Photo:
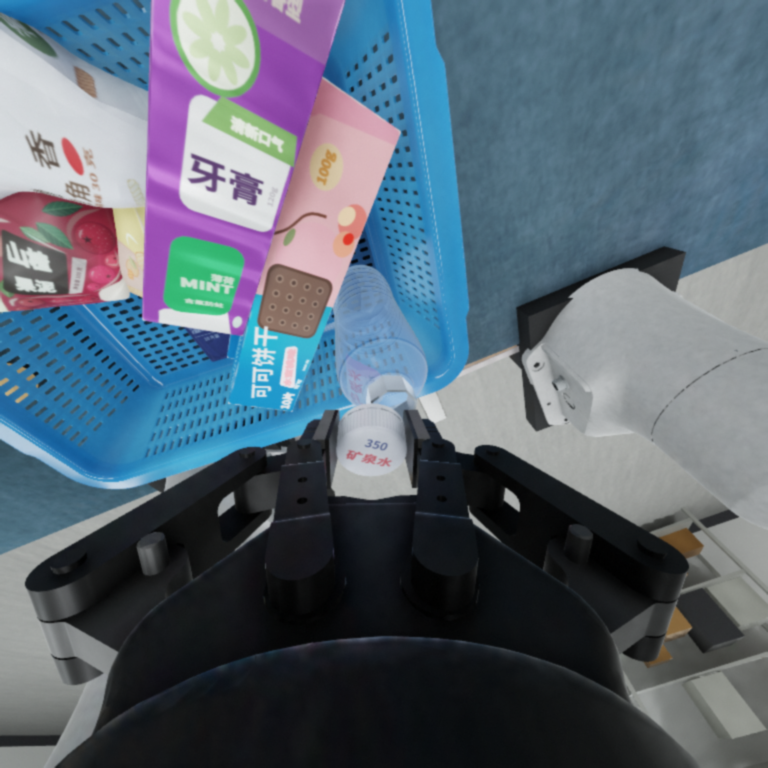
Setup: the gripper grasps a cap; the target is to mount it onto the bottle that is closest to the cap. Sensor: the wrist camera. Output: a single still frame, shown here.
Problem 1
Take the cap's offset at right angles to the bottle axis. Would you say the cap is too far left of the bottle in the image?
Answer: Yes
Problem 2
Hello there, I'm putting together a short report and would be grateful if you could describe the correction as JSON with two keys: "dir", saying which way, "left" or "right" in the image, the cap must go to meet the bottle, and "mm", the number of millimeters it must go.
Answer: {"dir": "right", "mm": 13.5}
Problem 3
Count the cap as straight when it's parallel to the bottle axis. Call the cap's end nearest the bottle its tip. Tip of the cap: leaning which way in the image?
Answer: Right
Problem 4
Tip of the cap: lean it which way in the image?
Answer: Left
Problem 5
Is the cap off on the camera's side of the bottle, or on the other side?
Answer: the camera's side
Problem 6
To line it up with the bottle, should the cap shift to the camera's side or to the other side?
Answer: the other side
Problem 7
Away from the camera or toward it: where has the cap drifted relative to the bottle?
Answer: Toward it
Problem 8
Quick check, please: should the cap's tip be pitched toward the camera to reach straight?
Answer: Yes
